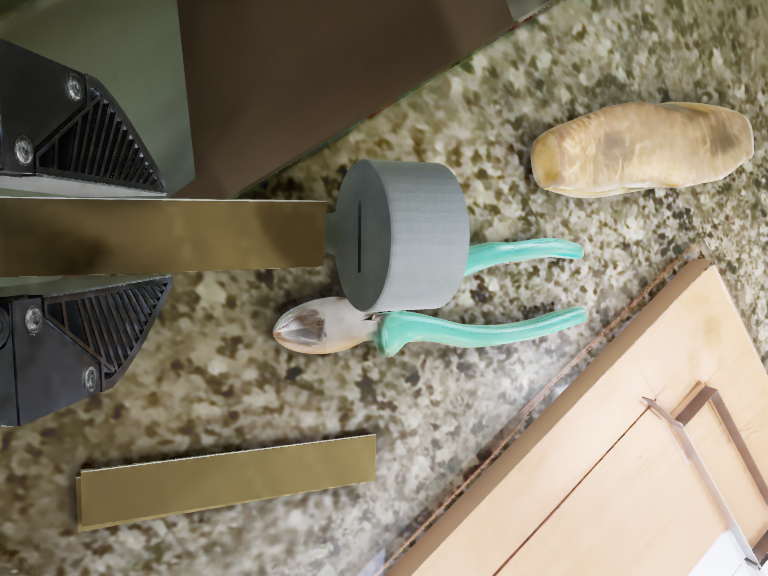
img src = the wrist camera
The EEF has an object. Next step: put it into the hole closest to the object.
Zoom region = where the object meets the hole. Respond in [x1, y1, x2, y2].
[100, 90, 440, 430]
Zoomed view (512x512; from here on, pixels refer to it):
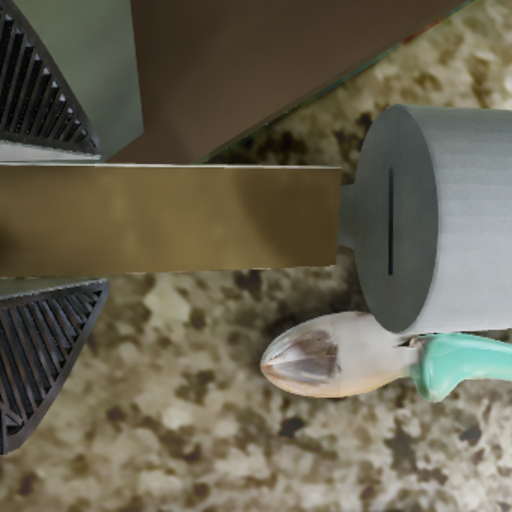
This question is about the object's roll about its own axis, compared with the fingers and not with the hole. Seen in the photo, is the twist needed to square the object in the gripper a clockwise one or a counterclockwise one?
It's a counterclockwise twist.
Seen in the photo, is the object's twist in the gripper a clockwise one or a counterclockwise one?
It's a clockwise twist.
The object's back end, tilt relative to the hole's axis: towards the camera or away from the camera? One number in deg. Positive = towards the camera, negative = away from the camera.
0.5
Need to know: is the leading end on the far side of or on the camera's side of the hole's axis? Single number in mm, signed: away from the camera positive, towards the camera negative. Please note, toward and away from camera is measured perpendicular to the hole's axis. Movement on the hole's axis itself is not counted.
9.0
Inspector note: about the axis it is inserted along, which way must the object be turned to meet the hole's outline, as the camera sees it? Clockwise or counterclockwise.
counterclockwise
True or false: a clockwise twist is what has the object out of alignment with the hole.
True
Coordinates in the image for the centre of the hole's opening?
(390,220)
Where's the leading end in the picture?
(338,216)
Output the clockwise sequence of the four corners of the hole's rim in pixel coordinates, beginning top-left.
(389,166), (393,166), (392,275), (388,274)
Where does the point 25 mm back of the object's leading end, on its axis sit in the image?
(231,217)
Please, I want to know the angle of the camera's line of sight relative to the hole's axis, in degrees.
67.7
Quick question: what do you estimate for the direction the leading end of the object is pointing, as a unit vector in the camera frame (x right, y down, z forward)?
[0.91, -0.04, 0.42]
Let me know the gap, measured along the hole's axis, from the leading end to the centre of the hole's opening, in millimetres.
9.5
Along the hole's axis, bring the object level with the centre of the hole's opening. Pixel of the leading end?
(376,216)
